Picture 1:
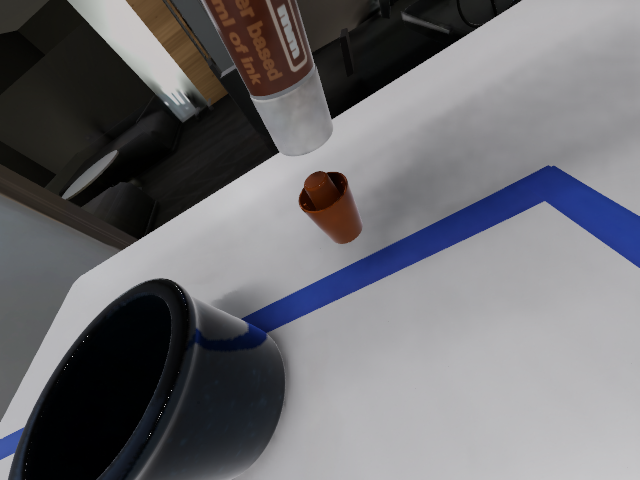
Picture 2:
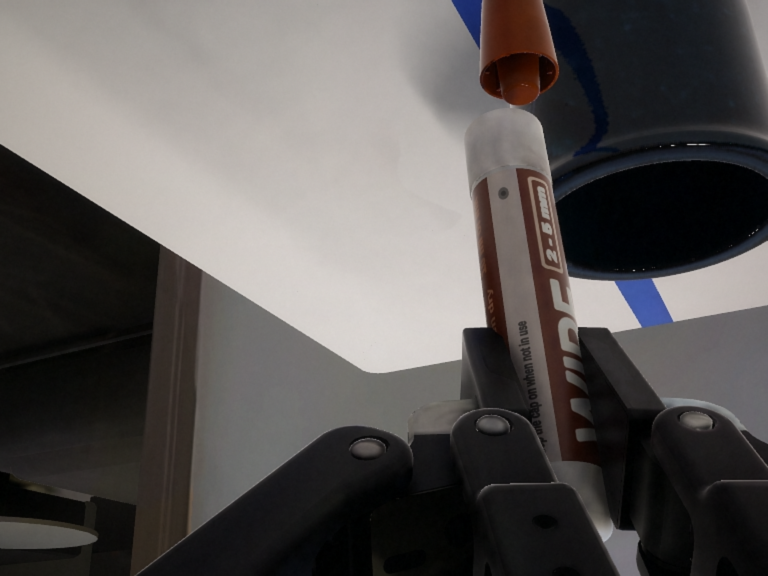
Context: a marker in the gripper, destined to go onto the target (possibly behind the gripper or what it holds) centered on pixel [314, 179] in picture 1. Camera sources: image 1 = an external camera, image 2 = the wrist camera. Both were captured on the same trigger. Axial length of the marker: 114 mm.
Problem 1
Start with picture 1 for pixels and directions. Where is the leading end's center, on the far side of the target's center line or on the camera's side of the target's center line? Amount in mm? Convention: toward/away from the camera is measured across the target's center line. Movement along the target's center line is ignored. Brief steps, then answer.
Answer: Picture 1: leading end at (304, 136), target at (314, 179)
Picture 2: leading end at (502, 135), target at (521, 96)
Let g be the gap along the axis, d the offset away from picture 1's camera, and s the offset to the right in picture 1
s ≈ 4.1 mm
In picture 1 it looks 12.1 mm out along the axis: 0.83 g + 0.56 d - 0.02 s = 12.1
In picture 2 it looks -5.0 mm across the axis (right is positive): -0.95 d - 0.3 s = -5.0
Solving: g = 12.0 mm, d = 4.0 mm
Answer: Far side, 4.0 mm
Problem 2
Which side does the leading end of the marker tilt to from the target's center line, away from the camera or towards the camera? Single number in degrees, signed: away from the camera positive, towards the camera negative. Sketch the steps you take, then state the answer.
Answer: If it were straight, the marker would be seen about 64° from end-on
It's seen about 60° from end-on
Its tail end leans 64 - 60 = 4° towards the camera, so its leading end points away from the camera
Answer: 4
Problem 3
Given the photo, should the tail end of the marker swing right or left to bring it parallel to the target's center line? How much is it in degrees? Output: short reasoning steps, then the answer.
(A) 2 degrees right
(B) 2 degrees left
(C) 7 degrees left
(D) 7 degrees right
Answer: Leading end at (304, 136)
20 mm back along its center line: (274, 62)
If it were straight, that would be at (265, 65)
The difference has a component of 10.0 px right
At about 4.32 px/mm, that's 10.0 / 4.32 = 2.3 mm
Its tail end leans asin(2.3 / 20) = 7° that way, so its leading end points left
Answer: C
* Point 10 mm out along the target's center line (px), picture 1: (299, 155)
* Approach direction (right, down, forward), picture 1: [0.43, 0.54, 0.73]
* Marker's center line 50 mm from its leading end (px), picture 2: (531, 326)
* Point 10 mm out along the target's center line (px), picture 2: (524, 131)
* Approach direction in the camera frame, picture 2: [-0.02, -0.91, 0.41]
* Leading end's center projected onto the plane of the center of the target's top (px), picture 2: (498, 92)
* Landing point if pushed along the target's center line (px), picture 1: (321, 166)
